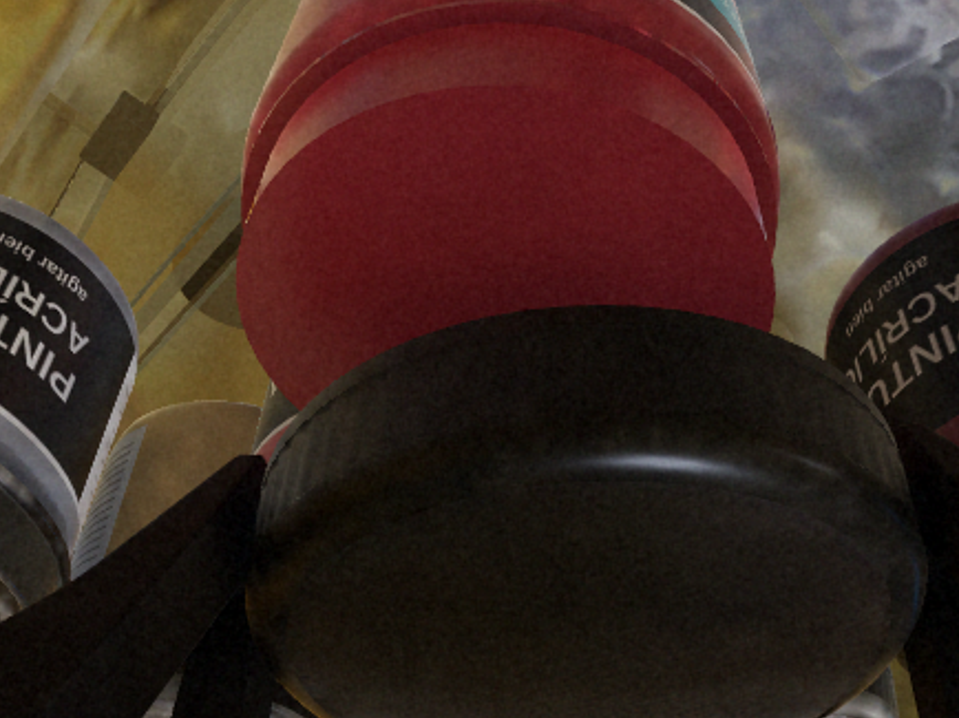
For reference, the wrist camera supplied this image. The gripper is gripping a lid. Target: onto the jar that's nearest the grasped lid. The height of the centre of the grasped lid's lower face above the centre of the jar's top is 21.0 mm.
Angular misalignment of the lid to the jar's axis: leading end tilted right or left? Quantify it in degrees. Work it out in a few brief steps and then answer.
Leading end at [584, 543]
10 mm back along its center line: [588, 621]
If it were straight, that would be at [585, 622]
The difference has a component of 2.5 px right
At about 9.87 px/mm, that's 2.5 / 9.87 = 0.3 mm
Its back end leans asin(0.3 / 10) = 2° that way, so its leading end points left
Final answer: 2 deg left
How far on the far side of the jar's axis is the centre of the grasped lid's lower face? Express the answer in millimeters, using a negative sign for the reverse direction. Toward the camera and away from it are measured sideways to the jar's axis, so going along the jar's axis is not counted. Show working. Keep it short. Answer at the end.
Leading end at [584, 543], jar at [503, 319]
Gap along the axis ≈ 21.0 mm
Pushed straight on, it lands at [581, 400]
Its miss has a component of 80.3 px farther from the camera
Scale that way ≈ 6.02 px/mm
Offset = 80.3 / 6.02 = 13.3 mm
Final answer: 13.3
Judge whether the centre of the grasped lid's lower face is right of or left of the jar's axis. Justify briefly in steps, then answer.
Leading end at [584, 543], jar at [503, 319]
Gap along the axis ≈ 21.0 mm
Pushed straight on, it lands at [581, 400]
Its miss has a component of 78.3 px right
Scale that way ≈ 8.62 px/mm
Offset = 78.3 / 8.62 = 9.1 mm
Final answer: Right
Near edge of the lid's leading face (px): [597, 304]
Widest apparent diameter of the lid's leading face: 640 px
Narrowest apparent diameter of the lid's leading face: 384 px
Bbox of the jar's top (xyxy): [235, 85, 776, 487]
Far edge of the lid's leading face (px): [575, 692]
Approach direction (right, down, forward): [0.00, -0.60, 0.80]
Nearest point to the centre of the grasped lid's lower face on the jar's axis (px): [496, 465]
